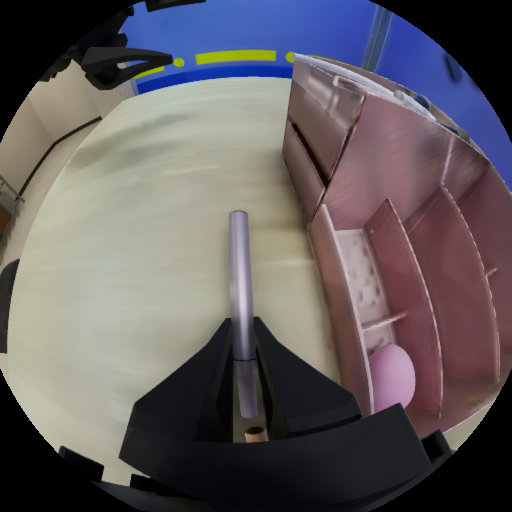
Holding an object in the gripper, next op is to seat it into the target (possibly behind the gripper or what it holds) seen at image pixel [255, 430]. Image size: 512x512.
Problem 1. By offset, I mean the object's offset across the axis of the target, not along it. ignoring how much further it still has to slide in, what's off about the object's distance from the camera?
it's too close
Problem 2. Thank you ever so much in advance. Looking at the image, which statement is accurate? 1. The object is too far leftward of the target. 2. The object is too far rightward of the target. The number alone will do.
1
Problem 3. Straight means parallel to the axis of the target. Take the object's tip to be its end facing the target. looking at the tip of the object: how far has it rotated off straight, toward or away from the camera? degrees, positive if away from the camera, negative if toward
+4°
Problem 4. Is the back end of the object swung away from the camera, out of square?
No
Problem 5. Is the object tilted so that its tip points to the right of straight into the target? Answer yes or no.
no
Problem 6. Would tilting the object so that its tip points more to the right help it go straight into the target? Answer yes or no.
yes
